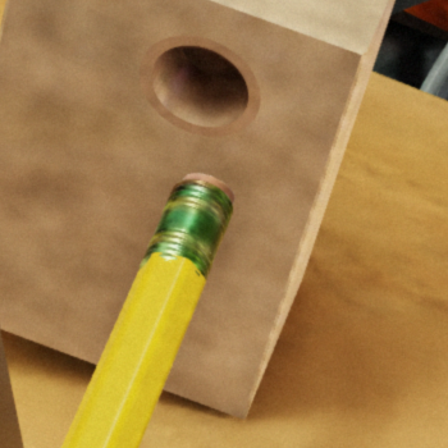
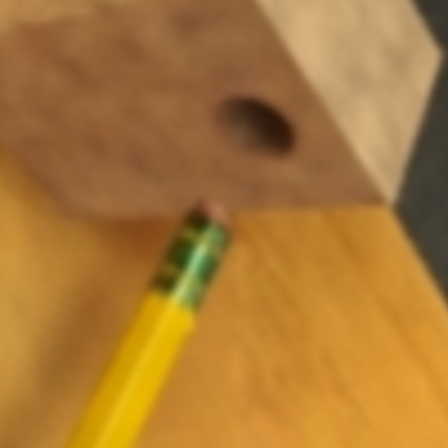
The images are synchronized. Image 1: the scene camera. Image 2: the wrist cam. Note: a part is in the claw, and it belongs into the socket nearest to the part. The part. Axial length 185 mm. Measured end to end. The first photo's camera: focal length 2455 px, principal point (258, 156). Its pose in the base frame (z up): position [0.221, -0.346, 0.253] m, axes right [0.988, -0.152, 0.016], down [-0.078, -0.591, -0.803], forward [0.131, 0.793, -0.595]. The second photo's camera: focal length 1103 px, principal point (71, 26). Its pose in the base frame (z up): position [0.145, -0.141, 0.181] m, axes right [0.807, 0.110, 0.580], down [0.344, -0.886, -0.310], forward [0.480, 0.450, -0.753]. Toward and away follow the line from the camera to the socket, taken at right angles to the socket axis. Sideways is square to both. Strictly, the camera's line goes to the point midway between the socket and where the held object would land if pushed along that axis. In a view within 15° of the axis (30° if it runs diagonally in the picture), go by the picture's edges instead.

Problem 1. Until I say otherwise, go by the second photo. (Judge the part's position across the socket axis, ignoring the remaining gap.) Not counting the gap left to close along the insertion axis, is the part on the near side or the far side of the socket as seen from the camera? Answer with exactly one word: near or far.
far
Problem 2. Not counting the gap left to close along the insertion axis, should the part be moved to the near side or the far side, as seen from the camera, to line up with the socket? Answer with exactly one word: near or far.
near
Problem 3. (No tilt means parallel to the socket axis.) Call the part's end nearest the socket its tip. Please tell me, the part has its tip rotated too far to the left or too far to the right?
Too far to the right.
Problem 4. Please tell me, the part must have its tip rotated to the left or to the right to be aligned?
To the left.
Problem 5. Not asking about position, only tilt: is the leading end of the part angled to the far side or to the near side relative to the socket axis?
Near side
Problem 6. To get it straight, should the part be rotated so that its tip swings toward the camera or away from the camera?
Away from the camera
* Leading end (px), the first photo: (210, 184)
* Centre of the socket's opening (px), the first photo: (199, 86)
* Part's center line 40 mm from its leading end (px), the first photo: (122, 394)
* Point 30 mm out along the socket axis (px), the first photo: (133, 216)
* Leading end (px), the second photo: (217, 208)
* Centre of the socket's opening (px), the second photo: (254, 127)
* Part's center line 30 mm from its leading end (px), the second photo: (134, 371)
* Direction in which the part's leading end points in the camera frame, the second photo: [0.47, -0.70, 0.54]
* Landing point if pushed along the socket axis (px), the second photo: (240, 157)
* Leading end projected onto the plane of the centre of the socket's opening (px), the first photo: (232, 138)
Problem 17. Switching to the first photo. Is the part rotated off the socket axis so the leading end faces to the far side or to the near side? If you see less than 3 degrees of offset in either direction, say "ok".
Near side
